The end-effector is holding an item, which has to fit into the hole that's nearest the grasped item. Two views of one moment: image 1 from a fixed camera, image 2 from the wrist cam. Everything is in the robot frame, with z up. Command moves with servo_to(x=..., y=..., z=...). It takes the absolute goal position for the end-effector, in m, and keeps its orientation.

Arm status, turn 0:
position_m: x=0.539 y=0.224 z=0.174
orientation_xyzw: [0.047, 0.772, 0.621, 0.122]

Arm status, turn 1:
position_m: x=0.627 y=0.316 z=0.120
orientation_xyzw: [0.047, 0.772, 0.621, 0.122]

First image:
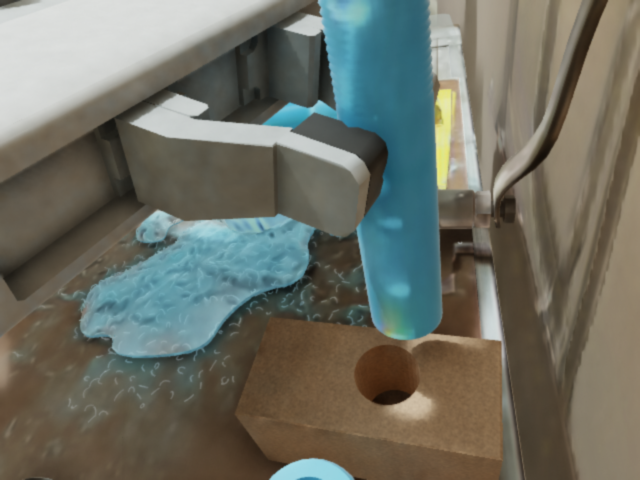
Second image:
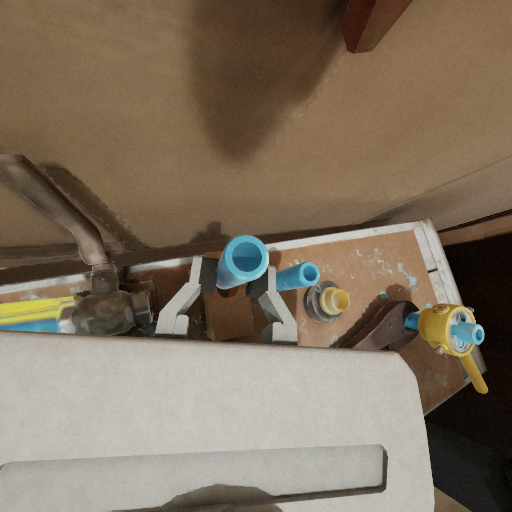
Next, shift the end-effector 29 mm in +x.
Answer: servo_to(x=0.656, y=0.316, z=0.120)
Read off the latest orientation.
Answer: [0.047, 0.772, 0.621, 0.122]
